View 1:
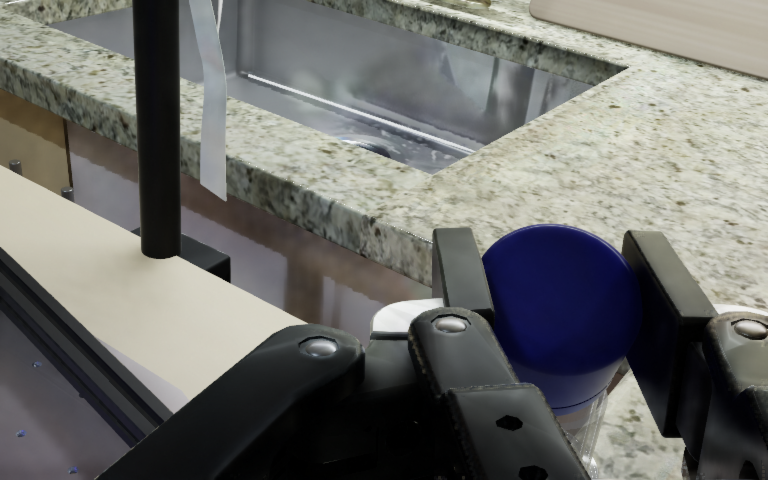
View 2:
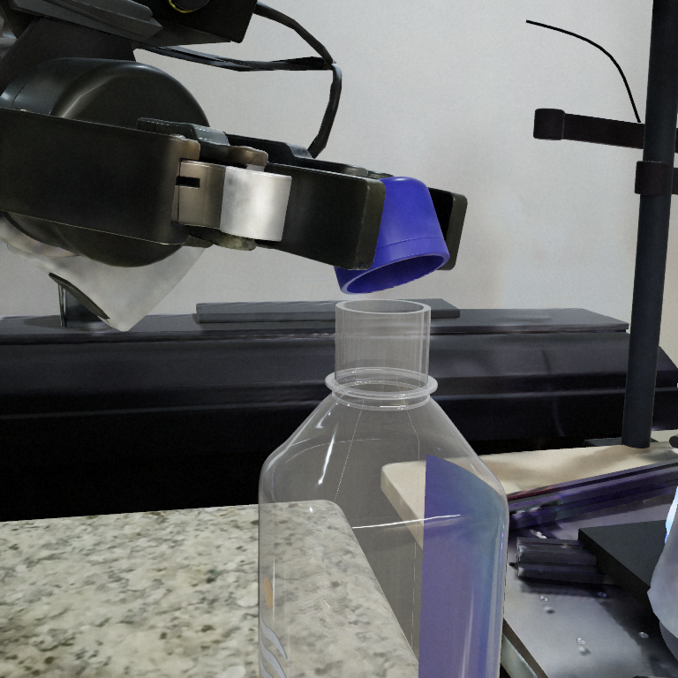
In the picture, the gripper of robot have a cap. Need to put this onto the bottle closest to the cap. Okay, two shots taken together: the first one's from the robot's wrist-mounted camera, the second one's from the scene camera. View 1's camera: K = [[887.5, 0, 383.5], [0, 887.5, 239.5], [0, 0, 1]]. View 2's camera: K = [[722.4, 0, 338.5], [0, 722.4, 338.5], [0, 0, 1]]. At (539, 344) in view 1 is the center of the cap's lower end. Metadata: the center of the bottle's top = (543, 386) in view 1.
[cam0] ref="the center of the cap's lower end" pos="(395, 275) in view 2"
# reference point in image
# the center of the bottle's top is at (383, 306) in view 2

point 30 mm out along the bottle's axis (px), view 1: (571, 255)
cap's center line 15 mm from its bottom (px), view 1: (553, 307)
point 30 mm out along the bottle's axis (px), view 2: (387, 190)
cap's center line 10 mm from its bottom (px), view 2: (384, 239)
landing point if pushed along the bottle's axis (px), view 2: (394, 306)
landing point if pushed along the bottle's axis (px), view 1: (532, 378)
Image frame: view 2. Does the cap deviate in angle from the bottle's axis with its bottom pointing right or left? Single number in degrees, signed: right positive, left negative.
19
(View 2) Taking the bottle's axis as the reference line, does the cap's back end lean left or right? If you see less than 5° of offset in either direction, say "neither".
left
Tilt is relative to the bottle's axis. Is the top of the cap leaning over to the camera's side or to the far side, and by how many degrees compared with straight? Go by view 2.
To the far side, 20 degrees.
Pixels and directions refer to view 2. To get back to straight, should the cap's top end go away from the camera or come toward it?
Toward
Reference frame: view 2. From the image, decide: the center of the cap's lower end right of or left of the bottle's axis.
right
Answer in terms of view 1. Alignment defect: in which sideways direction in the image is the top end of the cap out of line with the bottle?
Right
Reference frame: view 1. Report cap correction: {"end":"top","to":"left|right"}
{"end":"top","to":"left"}
